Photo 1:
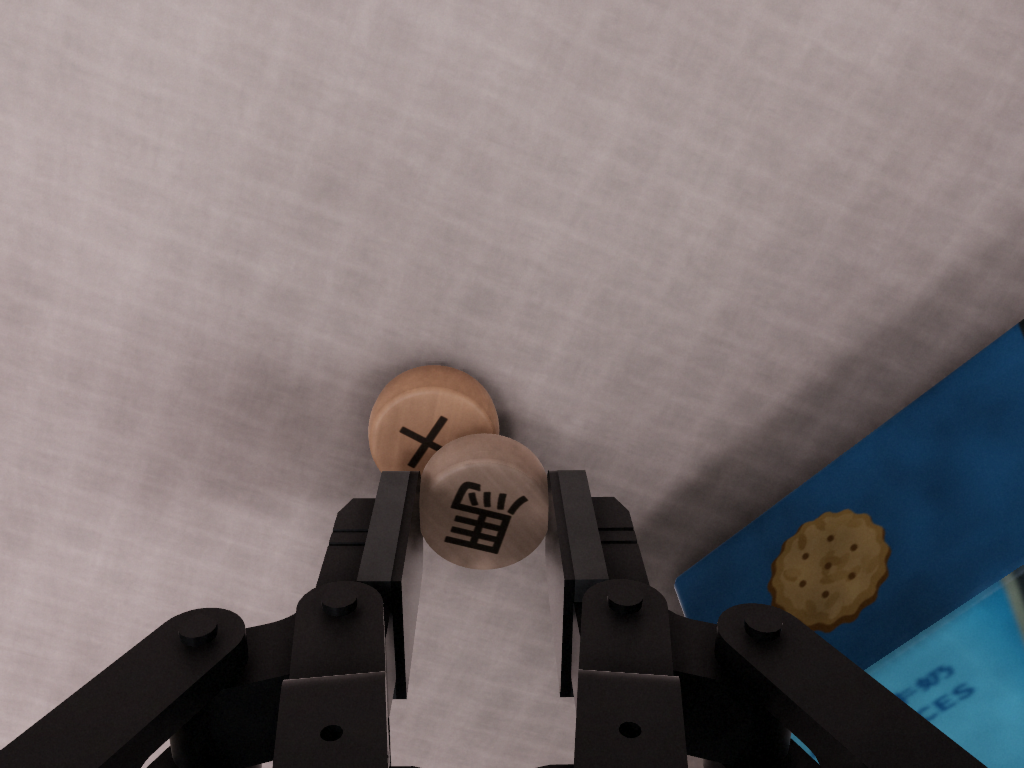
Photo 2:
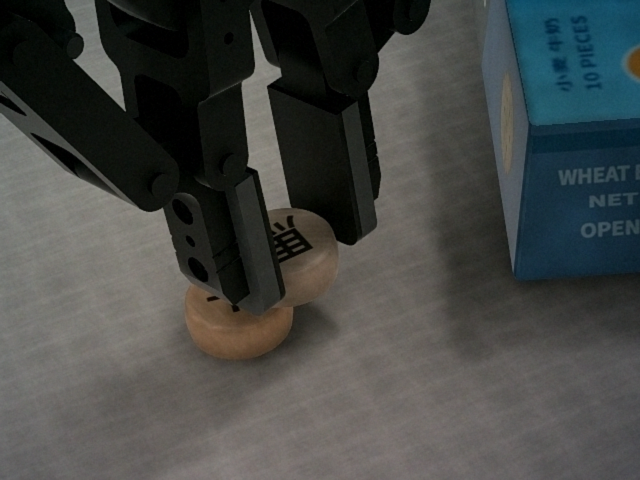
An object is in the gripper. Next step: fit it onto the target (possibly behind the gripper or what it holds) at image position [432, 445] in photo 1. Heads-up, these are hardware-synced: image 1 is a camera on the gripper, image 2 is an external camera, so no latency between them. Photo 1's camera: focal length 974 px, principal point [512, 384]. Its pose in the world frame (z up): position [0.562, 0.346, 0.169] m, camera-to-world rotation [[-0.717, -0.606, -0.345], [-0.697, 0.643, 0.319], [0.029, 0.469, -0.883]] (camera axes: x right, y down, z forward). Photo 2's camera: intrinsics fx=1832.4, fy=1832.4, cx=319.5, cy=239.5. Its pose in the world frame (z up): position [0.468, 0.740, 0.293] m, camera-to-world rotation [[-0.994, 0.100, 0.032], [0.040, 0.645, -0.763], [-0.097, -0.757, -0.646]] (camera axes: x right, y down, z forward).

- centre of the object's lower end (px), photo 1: [484, 486]
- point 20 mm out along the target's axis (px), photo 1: [427, 506]
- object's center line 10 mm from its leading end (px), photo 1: [484, 516]
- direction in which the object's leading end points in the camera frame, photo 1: [-0.03, -0.46, 0.89]
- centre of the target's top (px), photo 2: [236, 292]
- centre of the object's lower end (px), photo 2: [286, 274]
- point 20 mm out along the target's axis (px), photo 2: [224, 227]
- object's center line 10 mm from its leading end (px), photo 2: [281, 241]
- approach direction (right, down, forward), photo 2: [0.10, 0.76, 0.65]
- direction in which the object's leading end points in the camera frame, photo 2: [0.11, 0.76, 0.64]
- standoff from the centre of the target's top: 3.0 mm
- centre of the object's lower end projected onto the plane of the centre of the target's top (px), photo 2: [287, 284]
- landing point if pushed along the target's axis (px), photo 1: [484, 477]
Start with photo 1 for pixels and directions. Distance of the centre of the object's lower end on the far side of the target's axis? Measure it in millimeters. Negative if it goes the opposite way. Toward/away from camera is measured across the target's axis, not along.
7.0
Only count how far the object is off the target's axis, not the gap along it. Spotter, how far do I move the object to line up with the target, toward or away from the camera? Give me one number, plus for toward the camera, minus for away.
+7.0 mm
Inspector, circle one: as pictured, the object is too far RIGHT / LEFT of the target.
Right
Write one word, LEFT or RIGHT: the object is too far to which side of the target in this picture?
RIGHT
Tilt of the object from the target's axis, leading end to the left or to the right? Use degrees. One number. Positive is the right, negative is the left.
0
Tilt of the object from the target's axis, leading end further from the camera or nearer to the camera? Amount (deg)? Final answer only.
1 degree further
